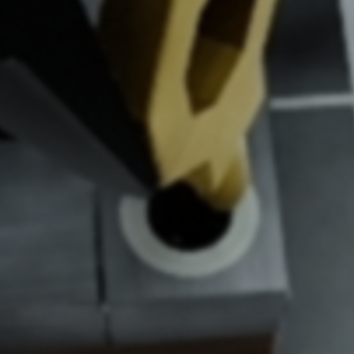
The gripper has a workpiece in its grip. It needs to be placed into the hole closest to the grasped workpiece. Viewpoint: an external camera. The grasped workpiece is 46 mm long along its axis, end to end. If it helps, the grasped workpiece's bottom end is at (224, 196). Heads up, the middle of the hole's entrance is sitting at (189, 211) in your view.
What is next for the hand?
Tilt the workpiece's back end 7° right and 2° towards the camera, pivoting on its lower end. Move the workpiece 3.7 mm left and 1.3 mm towards the camera. Then slide it straight in.
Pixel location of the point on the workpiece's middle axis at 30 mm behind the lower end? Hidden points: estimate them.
(194, 38)
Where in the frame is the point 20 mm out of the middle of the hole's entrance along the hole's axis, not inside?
(191, 125)
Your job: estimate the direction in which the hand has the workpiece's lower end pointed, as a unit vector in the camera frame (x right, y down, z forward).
[0.06, 0.36, 0.93]
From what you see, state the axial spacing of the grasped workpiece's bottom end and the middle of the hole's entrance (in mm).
1.6 mm
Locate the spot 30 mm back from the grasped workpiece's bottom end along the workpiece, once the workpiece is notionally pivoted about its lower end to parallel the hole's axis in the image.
(236, 51)
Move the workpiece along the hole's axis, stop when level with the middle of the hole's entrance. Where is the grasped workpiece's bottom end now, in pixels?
(224, 202)
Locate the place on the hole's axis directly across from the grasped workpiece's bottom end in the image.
(189, 205)
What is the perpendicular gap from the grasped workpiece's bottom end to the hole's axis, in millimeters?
3.9 mm
